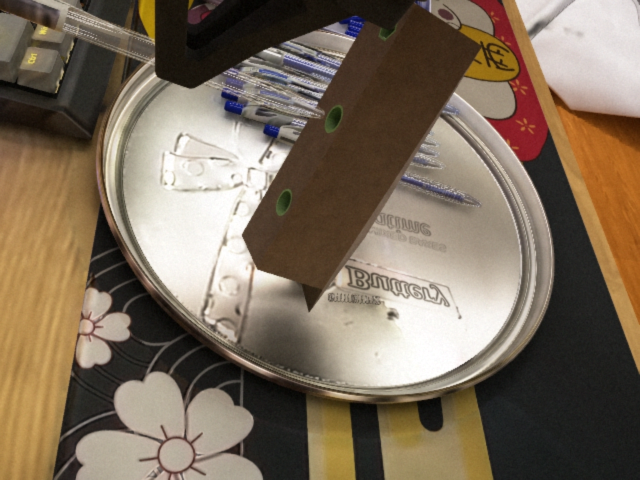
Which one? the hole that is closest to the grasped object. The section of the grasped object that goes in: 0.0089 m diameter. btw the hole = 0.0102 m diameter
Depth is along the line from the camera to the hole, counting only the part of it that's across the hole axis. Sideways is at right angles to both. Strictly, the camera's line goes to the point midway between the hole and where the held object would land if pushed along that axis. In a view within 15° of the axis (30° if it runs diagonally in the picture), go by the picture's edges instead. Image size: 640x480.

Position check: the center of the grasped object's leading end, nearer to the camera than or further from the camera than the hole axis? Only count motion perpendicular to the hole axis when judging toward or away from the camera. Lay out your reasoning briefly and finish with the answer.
Leading end at (322, 114), hole at (333, 118)
Gap along the axis ≈ 6.8 mm
Pushed straight in, it lands at (335, 121)
Its miss has a component of 3.0 px nearer to the camera
Scale that way ≈ 1.22 px/mm
Offset = 3.0 / 1.22 = 2.5 mm
=> nearer
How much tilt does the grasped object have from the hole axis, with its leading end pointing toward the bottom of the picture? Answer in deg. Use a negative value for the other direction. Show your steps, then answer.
Leading end at (322, 114)
50 mm back along its center line: (207, 72)
If it were straight, that would be at (211, 62)
The difference has a component of 11.0 px toward the bottom of the picture
At about 2.81 px/mm, that's 11.0 / 2.81 = 3.9 mm
Its back end leans asin(3.9 / 50) = 4° that way, so its leading end points toward the top of the picture
=> -4
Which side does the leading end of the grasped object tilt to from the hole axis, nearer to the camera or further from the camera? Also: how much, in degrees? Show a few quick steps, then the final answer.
Leading end at (322, 114)
50 mm back along its center line: (207, 72)
If it were straight, that would be at (211, 62)
The difference has a component of 0.4 px further from the camera
At about 0.91 px/mm, that's 0.4 / 0.91 = 0.4 mm
Its back end leans asin(0.4 / 50) = 0° that way
=> 0°
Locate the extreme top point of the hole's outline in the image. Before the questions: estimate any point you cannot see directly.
(339, 107)
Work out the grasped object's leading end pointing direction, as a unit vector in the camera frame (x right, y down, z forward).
[0.83, 0.21, 0.51]
